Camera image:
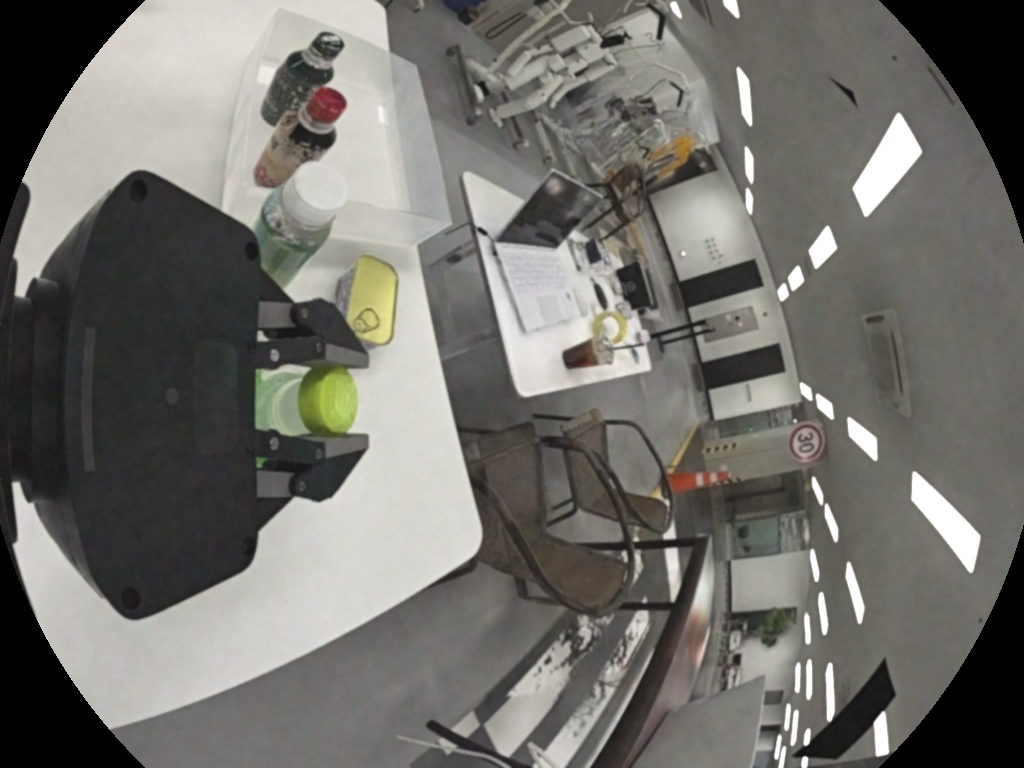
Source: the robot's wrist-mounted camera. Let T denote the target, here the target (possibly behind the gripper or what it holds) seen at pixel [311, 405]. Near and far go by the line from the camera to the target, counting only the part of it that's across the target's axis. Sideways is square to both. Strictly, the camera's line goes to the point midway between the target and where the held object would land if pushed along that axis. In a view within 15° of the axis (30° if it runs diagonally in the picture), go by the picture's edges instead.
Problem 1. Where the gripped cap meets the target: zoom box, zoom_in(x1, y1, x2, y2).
zoom_in(260, 350, 390, 480)
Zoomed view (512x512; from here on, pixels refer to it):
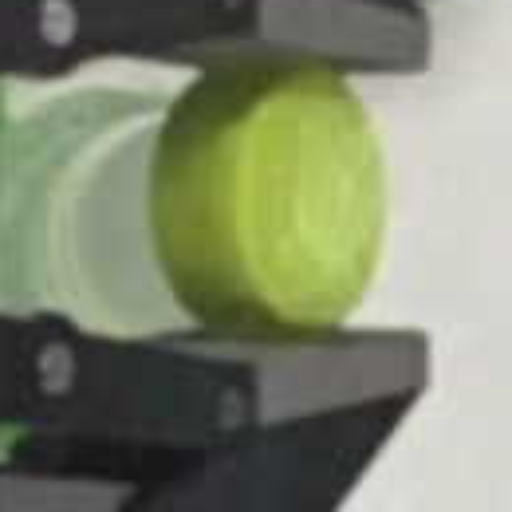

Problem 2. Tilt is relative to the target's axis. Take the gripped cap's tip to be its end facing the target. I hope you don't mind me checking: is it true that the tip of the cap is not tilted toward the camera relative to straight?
No

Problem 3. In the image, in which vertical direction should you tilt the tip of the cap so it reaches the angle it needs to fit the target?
Down

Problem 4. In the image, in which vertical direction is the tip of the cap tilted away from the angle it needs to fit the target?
Up

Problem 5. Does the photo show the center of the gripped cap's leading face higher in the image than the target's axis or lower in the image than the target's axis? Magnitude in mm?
Higher, 0.4 mm

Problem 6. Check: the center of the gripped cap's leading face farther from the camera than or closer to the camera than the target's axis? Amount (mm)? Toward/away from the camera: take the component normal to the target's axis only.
Closer, 0.2 mm
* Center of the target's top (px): (202, 220)
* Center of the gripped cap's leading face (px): (237, 200)
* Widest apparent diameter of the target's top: 222 px
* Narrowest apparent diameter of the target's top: 191 px
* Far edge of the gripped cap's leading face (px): (309, 149)
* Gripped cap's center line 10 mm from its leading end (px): (307, 199)
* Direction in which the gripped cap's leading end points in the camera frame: [-0.99, 0.03, 0.15]
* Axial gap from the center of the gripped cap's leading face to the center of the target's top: 11.8 mm
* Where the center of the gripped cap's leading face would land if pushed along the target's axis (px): (200, 217)
